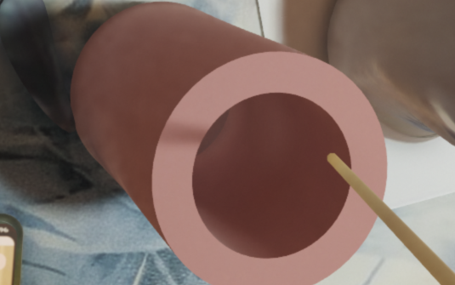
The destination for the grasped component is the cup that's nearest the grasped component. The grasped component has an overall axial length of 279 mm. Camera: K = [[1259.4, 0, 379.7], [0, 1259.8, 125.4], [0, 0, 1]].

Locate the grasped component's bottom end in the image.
[332, 158]
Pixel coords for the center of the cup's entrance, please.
[273, 176]
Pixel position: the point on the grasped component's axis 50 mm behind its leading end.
[354, 181]
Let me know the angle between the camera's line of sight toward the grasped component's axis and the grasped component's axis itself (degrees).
9.7 degrees
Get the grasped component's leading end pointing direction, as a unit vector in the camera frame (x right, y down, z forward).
[-0.15, -0.10, 0.98]
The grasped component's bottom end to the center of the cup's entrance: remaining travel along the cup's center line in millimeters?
22 mm
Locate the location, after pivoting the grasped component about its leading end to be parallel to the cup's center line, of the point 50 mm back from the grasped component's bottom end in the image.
[391, 198]
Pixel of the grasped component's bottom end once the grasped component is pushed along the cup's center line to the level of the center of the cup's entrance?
[310, 143]
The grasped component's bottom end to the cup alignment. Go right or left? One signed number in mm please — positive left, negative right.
12
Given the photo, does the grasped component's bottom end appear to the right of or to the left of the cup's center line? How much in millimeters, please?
right, 12 mm
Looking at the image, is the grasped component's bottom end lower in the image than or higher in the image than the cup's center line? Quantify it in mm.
higher, 10 mm
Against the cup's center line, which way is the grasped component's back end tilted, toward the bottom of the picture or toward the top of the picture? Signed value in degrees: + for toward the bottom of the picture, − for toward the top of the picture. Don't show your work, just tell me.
-6.4
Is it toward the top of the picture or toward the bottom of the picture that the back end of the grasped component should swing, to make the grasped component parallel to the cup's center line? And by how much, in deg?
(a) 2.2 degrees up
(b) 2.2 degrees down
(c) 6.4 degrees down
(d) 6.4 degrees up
c
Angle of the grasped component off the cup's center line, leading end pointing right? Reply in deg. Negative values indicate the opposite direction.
11.8
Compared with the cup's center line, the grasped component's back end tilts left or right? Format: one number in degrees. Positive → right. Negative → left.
-11.8
